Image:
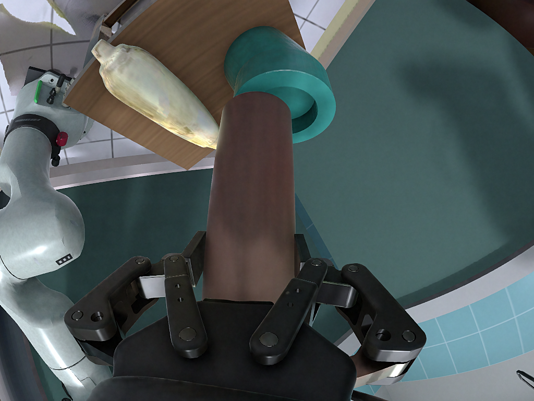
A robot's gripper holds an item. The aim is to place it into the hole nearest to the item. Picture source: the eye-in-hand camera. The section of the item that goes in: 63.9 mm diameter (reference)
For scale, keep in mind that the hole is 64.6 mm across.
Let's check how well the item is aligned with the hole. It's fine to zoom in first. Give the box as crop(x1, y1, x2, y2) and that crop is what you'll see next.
crop(60, 40, 370, 350)
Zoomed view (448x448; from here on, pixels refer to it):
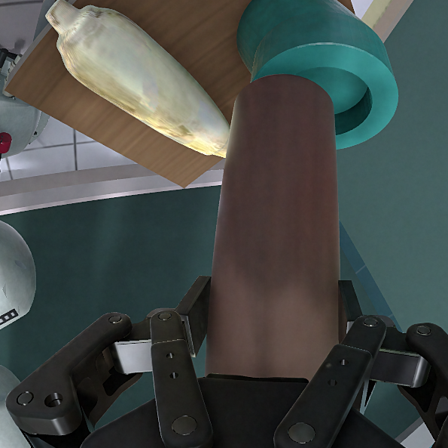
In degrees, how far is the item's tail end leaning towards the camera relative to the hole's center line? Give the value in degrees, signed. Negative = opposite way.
-3
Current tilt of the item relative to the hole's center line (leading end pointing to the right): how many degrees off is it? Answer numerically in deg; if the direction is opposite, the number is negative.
1
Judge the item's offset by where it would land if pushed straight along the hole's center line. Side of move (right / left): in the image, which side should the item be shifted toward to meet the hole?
Right
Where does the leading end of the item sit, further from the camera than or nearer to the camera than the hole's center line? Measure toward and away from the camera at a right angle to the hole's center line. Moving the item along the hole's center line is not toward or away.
nearer
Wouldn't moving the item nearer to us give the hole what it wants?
No
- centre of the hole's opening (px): (323, 105)
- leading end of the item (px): (284, 107)
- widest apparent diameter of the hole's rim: 98 px
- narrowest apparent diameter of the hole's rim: 70 px
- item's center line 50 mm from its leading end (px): (280, 173)
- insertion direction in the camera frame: [0.00, -0.91, 0.42]
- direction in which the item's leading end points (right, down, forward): [0.02, -0.93, 0.36]
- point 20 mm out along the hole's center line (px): (325, 127)
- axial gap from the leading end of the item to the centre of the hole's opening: 4.9 mm
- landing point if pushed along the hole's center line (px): (284, 102)
